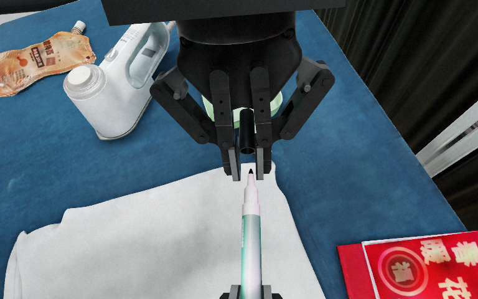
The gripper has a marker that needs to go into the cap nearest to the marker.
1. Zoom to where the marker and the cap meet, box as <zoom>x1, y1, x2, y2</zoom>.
<zoom>200, 110, 300, 210</zoom>
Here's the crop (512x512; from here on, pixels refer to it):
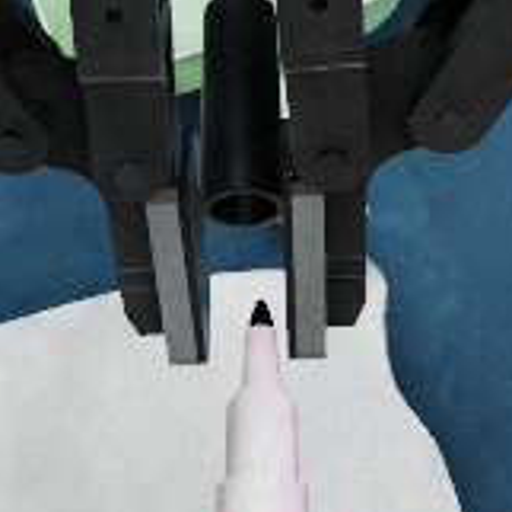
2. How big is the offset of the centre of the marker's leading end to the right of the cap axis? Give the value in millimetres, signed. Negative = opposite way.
2.7
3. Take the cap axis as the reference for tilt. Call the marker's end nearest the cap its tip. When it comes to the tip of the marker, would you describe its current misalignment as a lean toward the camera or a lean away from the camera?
Away
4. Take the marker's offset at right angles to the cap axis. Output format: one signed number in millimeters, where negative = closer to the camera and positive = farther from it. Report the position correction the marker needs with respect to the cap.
2.7
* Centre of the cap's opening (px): (243, 210)
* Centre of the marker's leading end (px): (261, 301)
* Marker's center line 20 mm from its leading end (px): (261, 408)
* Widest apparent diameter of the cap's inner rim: 69 px
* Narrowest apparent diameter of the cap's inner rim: 31 px
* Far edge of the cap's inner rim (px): (244, 225)
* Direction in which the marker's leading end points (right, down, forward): [0.02, -0.84, 0.54]
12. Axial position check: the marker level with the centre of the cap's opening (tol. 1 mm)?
No
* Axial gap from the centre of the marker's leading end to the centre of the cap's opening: 19.0 mm
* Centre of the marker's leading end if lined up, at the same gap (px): (245, 307)
